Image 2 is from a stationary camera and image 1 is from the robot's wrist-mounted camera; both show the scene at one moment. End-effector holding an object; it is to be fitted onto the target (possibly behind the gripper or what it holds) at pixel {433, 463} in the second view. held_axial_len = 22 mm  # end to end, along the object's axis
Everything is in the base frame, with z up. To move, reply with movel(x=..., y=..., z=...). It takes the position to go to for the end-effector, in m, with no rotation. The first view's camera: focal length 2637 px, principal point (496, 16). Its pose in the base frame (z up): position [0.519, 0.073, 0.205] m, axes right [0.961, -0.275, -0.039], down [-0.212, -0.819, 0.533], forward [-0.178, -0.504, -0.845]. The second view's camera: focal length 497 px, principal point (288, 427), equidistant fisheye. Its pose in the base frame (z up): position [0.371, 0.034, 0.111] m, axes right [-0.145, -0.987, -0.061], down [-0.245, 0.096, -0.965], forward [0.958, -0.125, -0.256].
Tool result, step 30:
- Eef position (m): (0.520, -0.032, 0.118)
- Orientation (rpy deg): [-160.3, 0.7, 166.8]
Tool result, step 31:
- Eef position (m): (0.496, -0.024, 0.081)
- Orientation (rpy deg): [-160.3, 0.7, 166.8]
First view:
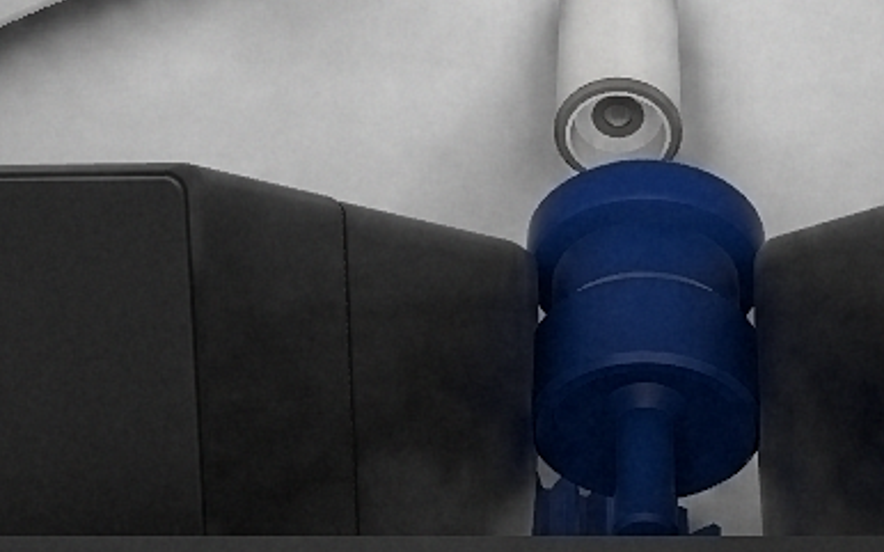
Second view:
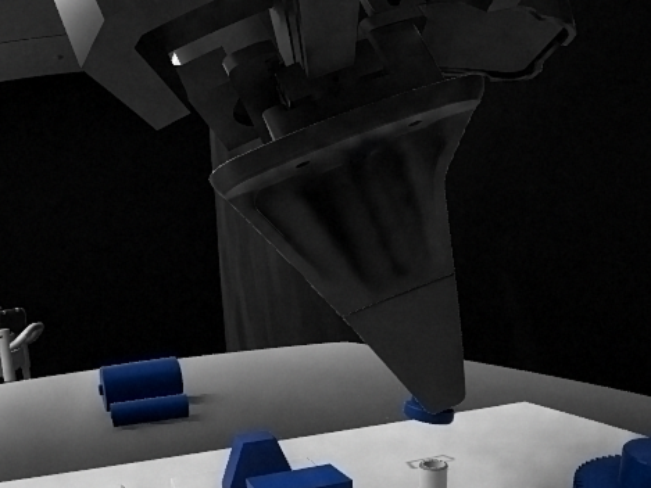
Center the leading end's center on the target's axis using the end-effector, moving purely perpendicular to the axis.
movel(x=0.494, y=-0.025, z=0.081)
